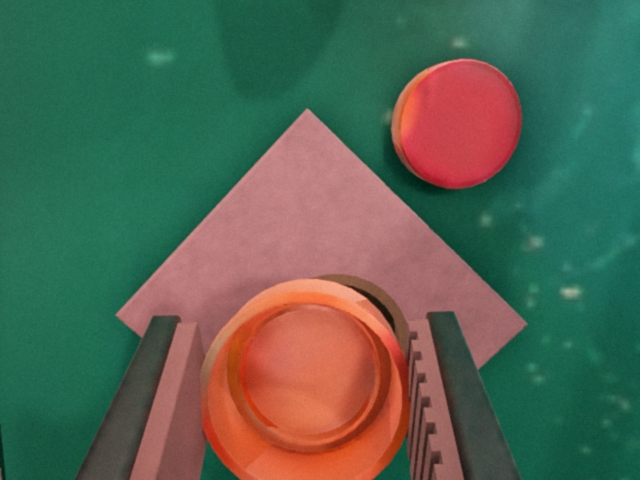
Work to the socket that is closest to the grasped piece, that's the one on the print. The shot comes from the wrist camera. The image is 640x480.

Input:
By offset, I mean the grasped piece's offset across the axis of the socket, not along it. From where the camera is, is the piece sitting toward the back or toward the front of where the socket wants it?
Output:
front
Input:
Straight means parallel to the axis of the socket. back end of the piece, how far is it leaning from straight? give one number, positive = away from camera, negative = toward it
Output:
-9°
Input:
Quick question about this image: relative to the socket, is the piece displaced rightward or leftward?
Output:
It's displaced leftward.
